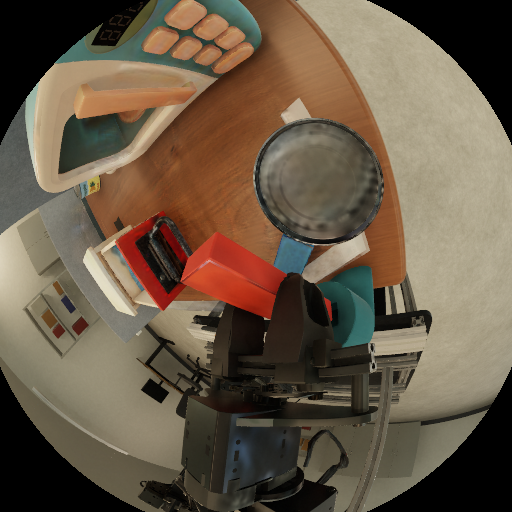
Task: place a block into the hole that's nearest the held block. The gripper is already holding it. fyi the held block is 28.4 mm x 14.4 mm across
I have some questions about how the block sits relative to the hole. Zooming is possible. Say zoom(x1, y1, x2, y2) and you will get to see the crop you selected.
zoom(130, 200, 370, 440)
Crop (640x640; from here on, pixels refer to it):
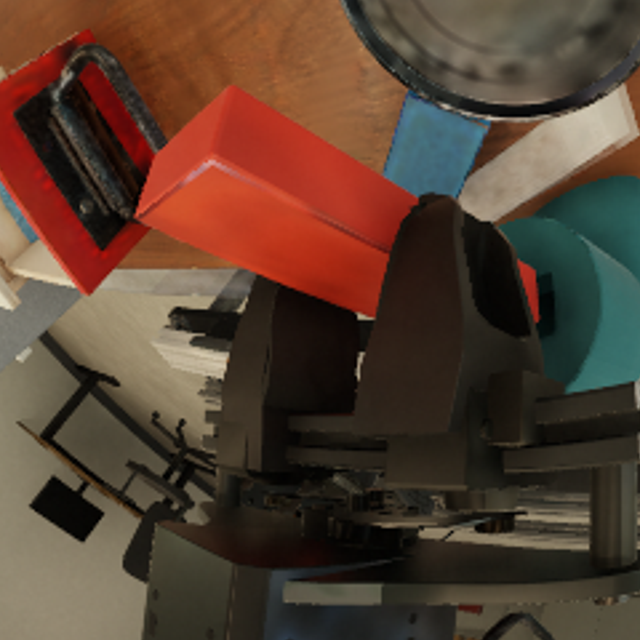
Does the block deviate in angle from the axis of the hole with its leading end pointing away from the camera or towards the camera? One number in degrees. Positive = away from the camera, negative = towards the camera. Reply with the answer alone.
5
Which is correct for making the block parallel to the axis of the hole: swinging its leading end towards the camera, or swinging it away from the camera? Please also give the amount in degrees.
5° towards
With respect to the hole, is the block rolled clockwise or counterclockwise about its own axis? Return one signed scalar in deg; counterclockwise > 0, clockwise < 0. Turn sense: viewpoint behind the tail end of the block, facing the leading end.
1
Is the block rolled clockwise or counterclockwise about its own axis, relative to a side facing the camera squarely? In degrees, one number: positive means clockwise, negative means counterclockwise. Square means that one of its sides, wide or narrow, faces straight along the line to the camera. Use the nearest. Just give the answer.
-33
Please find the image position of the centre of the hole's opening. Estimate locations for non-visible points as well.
(505, 316)
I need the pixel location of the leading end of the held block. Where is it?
(490, 309)
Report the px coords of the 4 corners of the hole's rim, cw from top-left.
(462, 301), (552, 271), (556, 333), (460, 356)
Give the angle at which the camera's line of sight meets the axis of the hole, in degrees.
39
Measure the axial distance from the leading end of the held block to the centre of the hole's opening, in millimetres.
7
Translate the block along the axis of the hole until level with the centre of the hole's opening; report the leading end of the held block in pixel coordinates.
(506, 315)
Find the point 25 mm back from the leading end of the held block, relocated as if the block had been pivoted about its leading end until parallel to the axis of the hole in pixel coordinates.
(424, 281)
